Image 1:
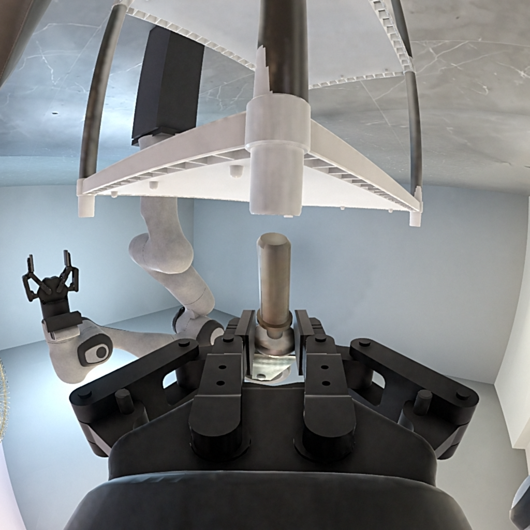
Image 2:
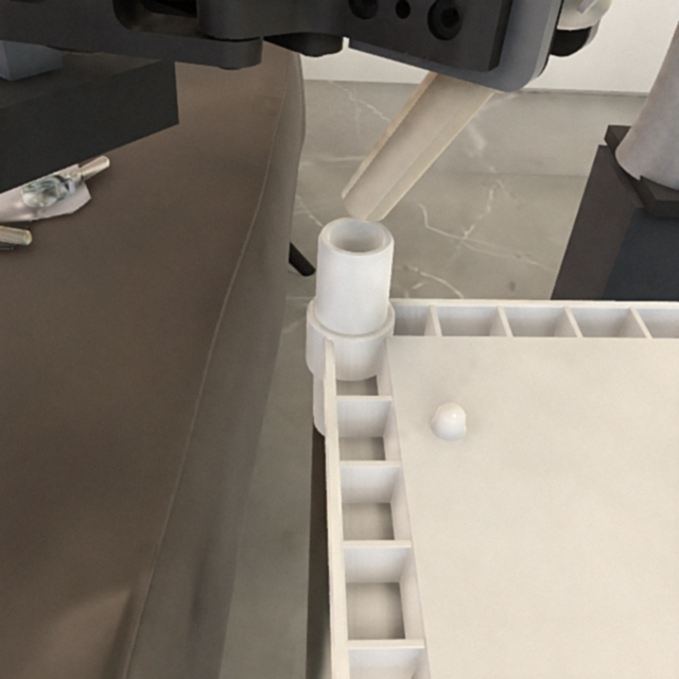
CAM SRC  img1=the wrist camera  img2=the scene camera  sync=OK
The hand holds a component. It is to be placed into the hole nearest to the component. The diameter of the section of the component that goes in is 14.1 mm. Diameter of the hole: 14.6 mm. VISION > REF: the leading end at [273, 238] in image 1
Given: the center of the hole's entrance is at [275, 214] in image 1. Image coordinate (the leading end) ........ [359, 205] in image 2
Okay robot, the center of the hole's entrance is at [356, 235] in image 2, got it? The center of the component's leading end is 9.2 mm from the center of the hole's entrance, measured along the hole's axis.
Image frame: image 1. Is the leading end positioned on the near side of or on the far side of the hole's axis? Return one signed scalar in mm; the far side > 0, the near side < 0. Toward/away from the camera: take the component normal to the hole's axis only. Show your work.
Image 1: leading end at [273, 238], hole at [275, 214]
Image 2: leading end at [359, 205], hole at [356, 235]
Let g be the gap along the axis, d the offset away from image 1's camera, and s the offset to the right in image 1
s ≈ -0.2 mm
In image 1 it looks 9.2 mm out along the axis: 1.0 g + 0.01 d = 9.2
In image 2 it looks 0.3 mm across the axis (right is positive): 0.86 d + 0.51 s = 0.3
Solving: g = 9.2 mm, d = 0.5 mm
Answer: 0.5

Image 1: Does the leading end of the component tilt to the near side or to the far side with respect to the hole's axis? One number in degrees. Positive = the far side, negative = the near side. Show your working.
If it were straight, the component would be seen about 94° from end-on
It's seen about 124° from end-on
Its back end leans 124 - 94 = 30° to the far side, so its leading end points to the near side
Answer: -30

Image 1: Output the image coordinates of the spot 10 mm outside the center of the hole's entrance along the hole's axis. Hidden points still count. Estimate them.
[274, 240]

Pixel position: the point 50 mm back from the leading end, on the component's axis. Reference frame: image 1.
[271, 319]

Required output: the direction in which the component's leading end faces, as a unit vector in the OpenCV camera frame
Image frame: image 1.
[0.00, -0.77, -0.63]

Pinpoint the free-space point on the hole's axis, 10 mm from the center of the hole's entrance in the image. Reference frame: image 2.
[358, 202]

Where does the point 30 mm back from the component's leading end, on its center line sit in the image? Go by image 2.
[422, 123]

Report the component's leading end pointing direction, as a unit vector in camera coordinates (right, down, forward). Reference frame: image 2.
[-0.45, 0.46, 0.76]

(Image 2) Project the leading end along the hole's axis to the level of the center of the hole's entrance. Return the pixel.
[357, 236]

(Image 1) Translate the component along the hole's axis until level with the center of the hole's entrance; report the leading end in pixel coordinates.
[274, 214]

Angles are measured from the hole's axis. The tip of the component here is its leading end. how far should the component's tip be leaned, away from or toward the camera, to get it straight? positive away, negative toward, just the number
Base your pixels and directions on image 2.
-16°

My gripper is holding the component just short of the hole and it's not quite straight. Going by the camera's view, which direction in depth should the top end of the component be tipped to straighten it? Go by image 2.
Away from the camera
